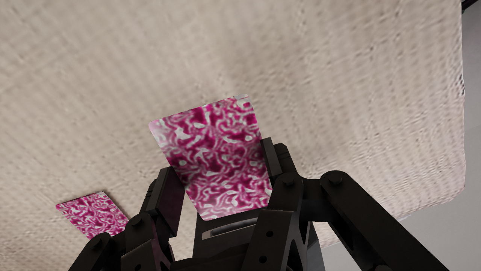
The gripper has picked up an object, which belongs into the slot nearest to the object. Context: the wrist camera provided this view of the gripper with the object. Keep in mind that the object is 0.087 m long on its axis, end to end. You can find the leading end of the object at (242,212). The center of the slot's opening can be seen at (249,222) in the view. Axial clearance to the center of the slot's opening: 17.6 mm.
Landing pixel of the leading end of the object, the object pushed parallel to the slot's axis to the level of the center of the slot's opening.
(248,226)

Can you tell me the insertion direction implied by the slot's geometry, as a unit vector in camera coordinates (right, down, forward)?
[0.29, 0.79, 0.53]

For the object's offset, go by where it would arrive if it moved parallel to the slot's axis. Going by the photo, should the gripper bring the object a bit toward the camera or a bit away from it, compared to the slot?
A bit away from the camera, 3 mm.

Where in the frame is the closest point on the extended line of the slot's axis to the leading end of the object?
(242,207)

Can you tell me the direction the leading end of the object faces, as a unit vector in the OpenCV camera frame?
[0.29, 0.80, 0.53]

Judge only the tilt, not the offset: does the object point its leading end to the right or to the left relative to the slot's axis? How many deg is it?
1° left
